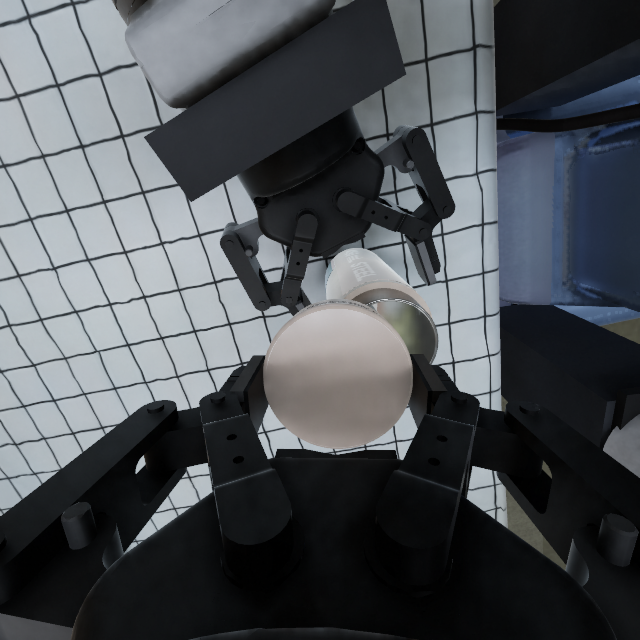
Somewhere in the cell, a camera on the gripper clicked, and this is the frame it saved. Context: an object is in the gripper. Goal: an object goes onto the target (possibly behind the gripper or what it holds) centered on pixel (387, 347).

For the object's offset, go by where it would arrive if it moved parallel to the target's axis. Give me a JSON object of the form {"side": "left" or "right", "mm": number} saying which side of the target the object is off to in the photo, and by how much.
{"side": "left", "mm": 26.9}
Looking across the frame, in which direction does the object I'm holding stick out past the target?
To the left.
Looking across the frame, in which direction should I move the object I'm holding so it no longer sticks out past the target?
To the right.
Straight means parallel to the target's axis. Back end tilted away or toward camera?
toward
